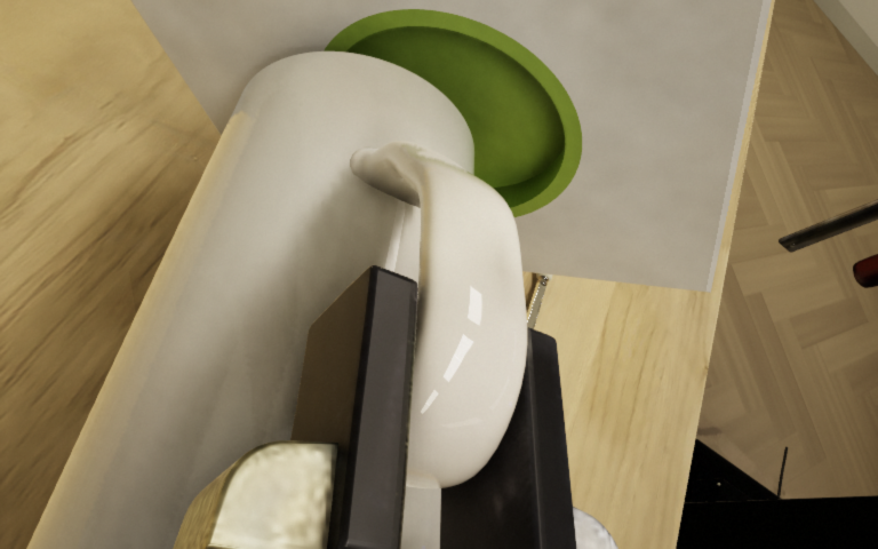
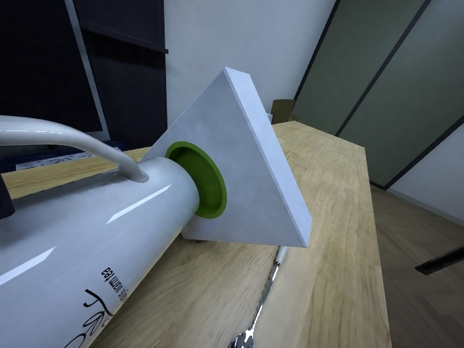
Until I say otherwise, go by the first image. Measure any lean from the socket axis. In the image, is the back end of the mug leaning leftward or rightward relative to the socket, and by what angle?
Rightward, 10°

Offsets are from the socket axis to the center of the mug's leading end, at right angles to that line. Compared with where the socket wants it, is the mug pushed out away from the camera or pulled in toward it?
Pushed out

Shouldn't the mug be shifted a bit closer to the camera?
Yes

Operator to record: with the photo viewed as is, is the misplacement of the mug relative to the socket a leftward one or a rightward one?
Leftward

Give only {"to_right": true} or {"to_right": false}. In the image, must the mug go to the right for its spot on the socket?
{"to_right": true}
